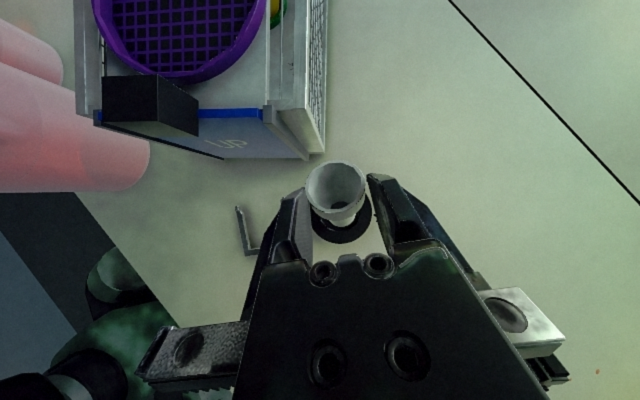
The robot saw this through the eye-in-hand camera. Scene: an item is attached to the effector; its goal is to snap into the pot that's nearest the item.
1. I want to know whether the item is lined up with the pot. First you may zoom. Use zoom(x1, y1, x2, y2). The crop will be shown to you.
zoom(280, 150, 390, 260)
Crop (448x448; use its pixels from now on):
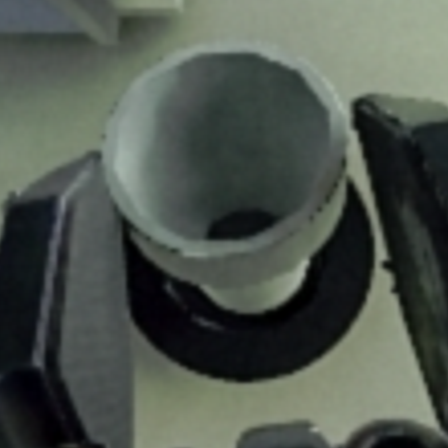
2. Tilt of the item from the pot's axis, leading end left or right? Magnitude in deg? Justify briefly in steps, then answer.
Leading end at [250, 259]
30 mm back along its center line: [232, 187]
If it were straight, that would be at [250, 280]
The difference has a component of 18.8 px left
At about 6.87 px/mm, that's 18.8 / 6.87 = 2.7 mm
Its rear end leans asin(2.7 / 30) = 5° that way, so its leading end points right
Final answer: right, 5°
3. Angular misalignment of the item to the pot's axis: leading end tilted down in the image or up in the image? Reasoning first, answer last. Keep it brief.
Leading end at [250, 259]
30 mm back along its center line: [232, 187]
If it were straight, that would be at [250, 280]
The difference has a component of 91.8 px up in the image
At about 6.83 px/mm, that's 91.8 / 6.83 = 13.4 mm
Its rear end leans asin(13.4 / 30) = 27° that way, so its leading end points down in the image
Final answer: down
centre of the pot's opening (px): [241, 252]
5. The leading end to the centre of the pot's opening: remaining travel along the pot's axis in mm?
Unclear when looking along the axis: about 0 to 14 mm. A side view would settle it.
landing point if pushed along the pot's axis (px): [249, 255]
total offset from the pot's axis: 1.7 mm
